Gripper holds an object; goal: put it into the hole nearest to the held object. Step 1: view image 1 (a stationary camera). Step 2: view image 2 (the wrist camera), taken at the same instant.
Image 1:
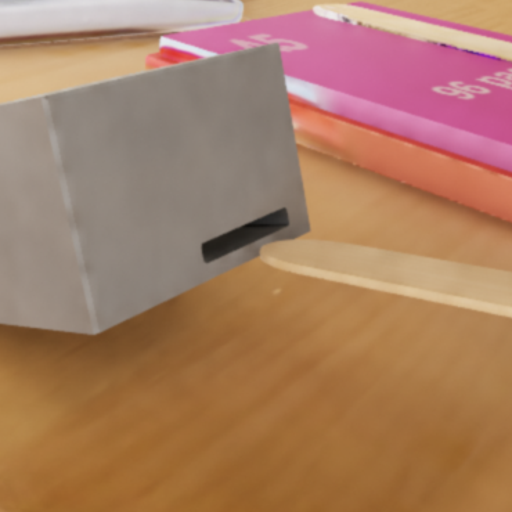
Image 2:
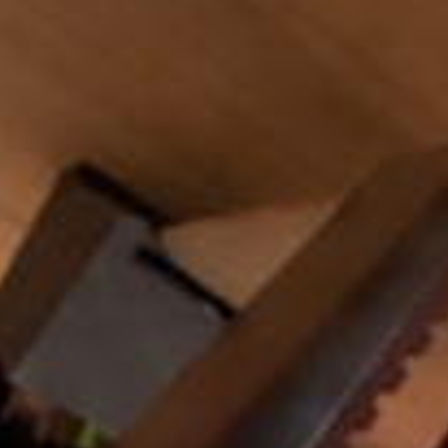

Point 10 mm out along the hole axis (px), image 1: [288, 233]
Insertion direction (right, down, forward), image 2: [-0.41, -0.16, 0.90]
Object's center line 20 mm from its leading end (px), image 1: [363, 264]

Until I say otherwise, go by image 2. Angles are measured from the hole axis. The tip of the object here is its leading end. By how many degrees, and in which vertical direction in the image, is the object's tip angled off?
15° down

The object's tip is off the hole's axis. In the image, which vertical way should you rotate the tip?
Up
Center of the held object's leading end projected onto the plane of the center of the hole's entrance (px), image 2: [187, 268]
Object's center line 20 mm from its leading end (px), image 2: [226, 271]
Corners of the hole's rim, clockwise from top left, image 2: [140, 243], [238, 307], [228, 323], [128, 260]

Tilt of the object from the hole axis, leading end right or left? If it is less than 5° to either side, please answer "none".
none
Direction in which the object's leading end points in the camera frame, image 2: [-0.42, 0.09, 0.90]

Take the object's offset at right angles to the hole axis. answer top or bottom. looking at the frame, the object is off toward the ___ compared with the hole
top
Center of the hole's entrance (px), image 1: [247, 234]
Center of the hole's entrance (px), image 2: [185, 284]
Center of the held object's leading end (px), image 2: [192, 271]
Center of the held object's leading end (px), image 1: [267, 246]
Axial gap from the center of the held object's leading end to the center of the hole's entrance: 0.30 cm

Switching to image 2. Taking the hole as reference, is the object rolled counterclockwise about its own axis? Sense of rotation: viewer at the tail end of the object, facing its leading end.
No

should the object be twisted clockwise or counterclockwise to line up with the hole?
counterclockwise
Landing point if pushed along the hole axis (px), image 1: [255, 246]

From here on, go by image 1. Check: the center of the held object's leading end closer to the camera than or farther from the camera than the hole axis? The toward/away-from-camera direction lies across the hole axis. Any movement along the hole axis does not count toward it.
Farther

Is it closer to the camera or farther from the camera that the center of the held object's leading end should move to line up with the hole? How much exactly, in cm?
0.27 cm closer
